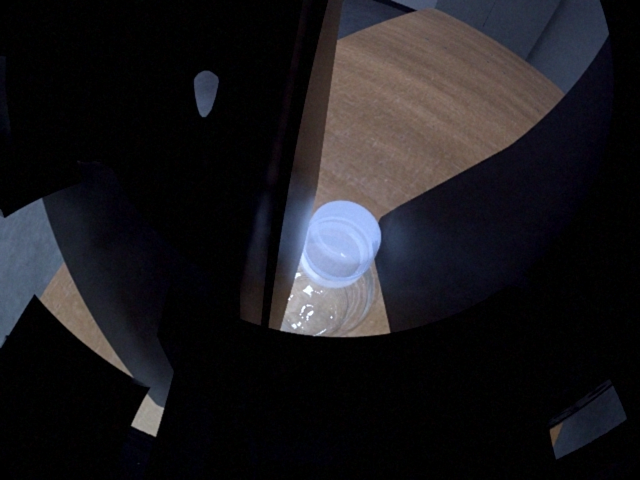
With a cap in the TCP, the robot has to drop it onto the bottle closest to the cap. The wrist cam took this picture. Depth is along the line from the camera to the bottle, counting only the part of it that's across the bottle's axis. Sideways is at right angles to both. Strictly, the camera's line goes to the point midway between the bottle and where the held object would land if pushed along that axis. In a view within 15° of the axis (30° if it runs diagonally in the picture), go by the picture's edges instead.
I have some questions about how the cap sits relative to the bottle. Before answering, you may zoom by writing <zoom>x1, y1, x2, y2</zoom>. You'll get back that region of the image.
<zoom>270, 190, 400, 320</zoom>
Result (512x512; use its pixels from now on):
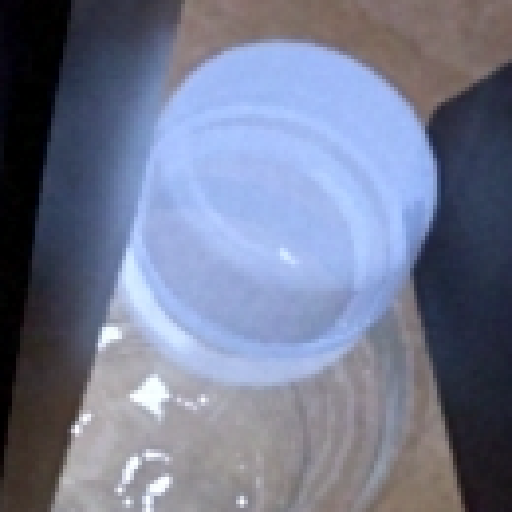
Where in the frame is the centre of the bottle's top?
x=252, y=247
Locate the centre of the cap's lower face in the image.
x=269, y=224
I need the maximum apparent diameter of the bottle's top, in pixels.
281 px
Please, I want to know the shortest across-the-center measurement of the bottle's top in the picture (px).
259 px
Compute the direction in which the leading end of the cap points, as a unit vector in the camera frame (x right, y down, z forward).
[-0.17, 0.47, 0.87]
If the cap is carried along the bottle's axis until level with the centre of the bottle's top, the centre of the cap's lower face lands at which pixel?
x=256, y=253
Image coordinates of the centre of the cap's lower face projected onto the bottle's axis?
x=264, y=219
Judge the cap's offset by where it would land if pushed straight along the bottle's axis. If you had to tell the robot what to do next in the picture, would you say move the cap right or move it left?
I'd say move it left.
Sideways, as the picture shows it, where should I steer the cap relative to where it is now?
Further left
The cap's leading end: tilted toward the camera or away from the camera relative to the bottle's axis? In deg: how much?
Toward, 6°
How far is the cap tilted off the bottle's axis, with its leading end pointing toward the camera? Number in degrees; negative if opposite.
6
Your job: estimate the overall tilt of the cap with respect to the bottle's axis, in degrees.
6°
